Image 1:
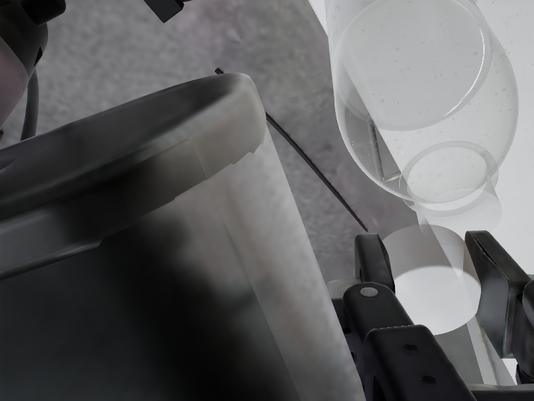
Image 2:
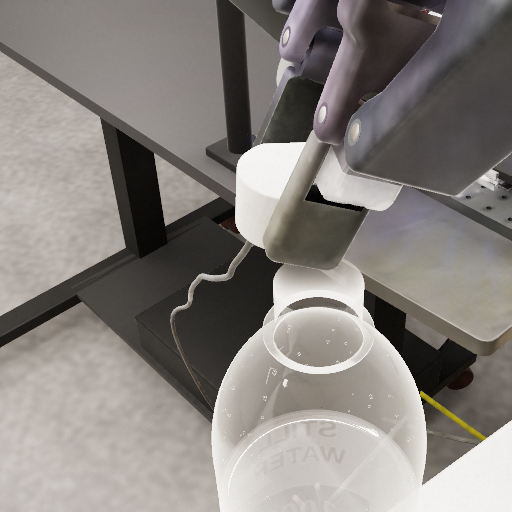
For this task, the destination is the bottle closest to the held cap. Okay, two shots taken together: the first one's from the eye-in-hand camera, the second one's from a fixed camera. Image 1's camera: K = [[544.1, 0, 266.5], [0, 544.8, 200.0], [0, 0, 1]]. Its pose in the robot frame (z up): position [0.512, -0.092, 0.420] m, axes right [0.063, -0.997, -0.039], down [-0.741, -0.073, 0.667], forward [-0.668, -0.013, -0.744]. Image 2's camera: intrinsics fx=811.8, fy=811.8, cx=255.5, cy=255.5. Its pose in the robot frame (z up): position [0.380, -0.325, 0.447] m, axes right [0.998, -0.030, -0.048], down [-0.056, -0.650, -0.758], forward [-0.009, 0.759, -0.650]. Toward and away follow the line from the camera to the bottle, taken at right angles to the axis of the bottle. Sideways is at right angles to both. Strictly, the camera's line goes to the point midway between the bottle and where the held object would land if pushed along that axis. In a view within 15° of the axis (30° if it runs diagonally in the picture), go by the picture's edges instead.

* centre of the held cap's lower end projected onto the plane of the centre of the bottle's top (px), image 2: [289, 297]
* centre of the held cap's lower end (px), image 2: [287, 220]
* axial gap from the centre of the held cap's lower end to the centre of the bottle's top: 30.1 mm
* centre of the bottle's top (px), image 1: [448, 183]

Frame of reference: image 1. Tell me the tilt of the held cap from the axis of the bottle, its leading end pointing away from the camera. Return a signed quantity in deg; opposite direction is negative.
+5
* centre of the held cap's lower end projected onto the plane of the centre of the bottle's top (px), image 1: [404, 197]
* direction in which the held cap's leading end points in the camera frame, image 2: [-0.04, 0.77, 0.64]
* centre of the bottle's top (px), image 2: [318, 326]

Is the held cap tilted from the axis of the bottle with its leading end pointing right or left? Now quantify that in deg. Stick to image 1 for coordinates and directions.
1 degree left
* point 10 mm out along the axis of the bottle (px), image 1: [455, 202]
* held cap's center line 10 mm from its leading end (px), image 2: [289, 191]
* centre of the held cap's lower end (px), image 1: [419, 260]
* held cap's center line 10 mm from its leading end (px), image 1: [425, 284]

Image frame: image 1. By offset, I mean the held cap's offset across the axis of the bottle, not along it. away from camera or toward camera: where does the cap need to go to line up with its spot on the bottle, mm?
toward camera, 1.1 mm

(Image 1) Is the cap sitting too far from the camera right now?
Yes
